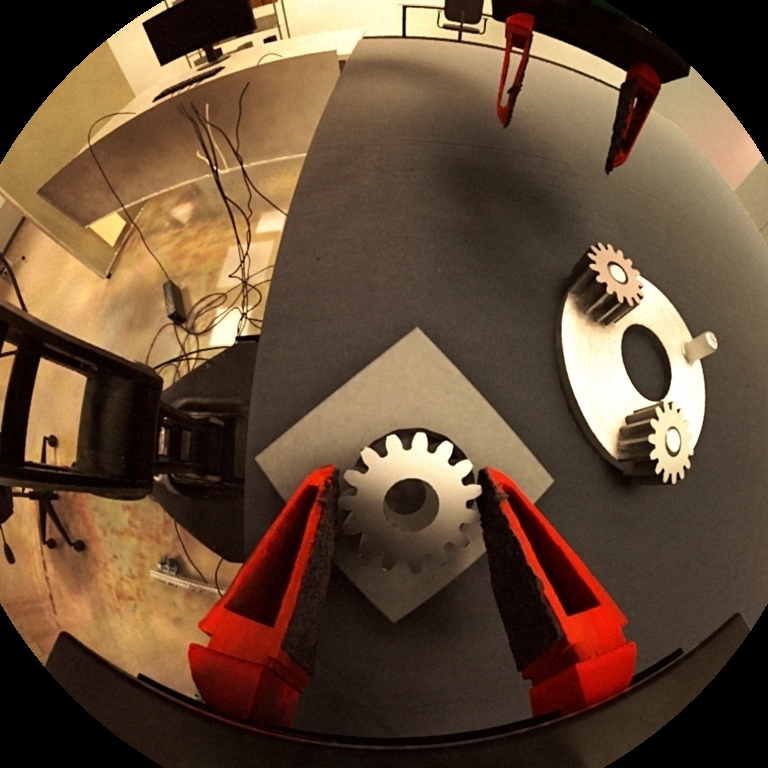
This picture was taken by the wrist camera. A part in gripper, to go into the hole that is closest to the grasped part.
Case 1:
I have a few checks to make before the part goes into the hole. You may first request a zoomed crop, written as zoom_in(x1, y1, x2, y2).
zoom_in(260, 340, 510, 590)
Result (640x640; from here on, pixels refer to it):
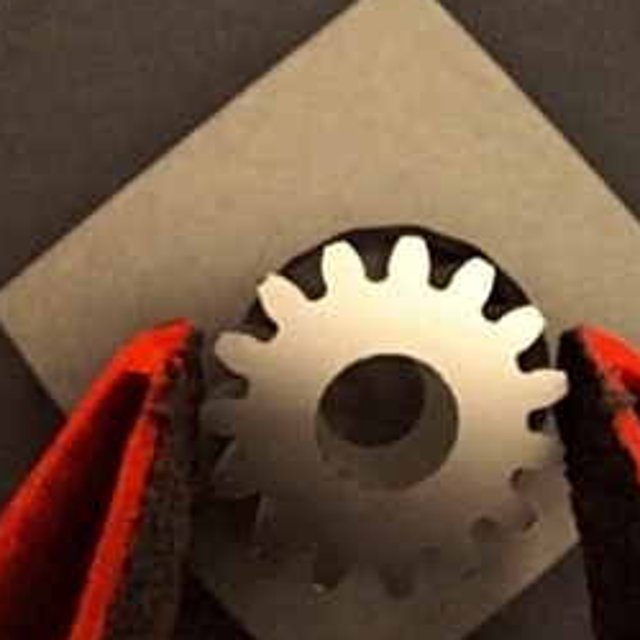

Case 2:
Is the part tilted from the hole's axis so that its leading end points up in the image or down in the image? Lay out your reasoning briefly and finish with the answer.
Leading end at (371, 395)
20 mm back along its center line: (383, 416)
If it were straight, that would be at (379, 410)
The difference has a component of 5.3 px down in the image
At about 8.35 px/mm, that's 5.3 / 8.35 = 0.6 mm
Its tail end leans asin(0.6 / 20) = 2° that way, so its leading end points up in the image
So: up

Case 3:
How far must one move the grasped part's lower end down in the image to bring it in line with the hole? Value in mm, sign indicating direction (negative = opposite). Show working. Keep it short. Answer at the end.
Leading end at (371, 395), hole at (392, 384)
Gap along the axis ≈ 1.9 mm
Pushed straight in, it lands at (370, 394)
Its miss has a component of 9.4 px down in the image
Scale that way ≈ 6.79 px/mm
Offset = 9.4 / 6.79 = 1.4 mm
So: -1.4
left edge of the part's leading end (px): (221, 394)
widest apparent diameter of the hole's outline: 321 px
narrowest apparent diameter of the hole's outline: 311 px
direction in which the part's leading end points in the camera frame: [0.00, 0.24, 0.97]
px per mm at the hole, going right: 6.9
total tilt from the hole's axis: 2°
